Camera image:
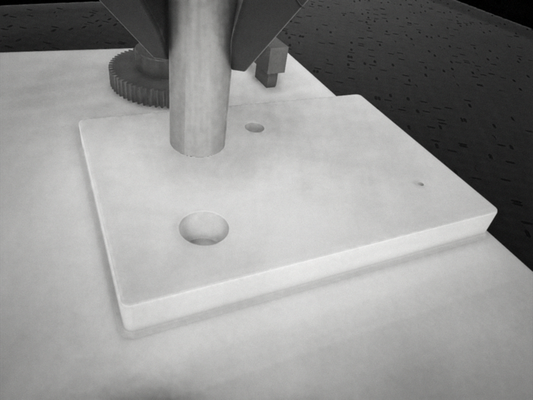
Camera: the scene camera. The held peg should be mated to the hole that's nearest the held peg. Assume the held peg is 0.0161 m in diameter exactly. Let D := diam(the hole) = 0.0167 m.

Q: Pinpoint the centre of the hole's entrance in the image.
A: (204, 227)

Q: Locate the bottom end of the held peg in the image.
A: (197, 142)

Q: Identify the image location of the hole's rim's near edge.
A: (203, 245)

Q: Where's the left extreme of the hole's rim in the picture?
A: (178, 226)

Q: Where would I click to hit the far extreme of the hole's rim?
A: (204, 210)

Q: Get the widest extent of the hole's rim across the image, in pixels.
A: 50 px

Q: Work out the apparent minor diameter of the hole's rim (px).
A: 34 px

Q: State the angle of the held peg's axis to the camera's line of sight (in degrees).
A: 57 deg

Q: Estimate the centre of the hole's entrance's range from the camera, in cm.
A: 15.1 cm

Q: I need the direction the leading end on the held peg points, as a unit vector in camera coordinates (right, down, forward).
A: [-0.14, 0.76, 0.64]

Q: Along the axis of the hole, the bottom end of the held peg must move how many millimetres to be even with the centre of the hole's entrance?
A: 33 mm

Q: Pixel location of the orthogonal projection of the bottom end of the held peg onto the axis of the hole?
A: (208, 145)

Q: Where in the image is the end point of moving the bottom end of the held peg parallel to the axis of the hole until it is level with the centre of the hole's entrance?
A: (194, 224)

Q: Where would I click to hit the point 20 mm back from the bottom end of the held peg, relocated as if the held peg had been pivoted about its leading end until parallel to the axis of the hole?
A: (199, 78)

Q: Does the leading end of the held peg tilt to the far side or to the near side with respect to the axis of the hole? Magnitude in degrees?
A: far side, 1 deg

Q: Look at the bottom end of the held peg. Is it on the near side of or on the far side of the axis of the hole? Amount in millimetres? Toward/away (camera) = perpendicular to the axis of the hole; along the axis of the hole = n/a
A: far side, 1 mm

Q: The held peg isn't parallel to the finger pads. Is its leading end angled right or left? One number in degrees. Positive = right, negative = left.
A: 1

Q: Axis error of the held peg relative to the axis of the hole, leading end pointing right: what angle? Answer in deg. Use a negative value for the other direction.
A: 0

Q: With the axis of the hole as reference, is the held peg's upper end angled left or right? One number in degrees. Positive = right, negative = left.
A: 0
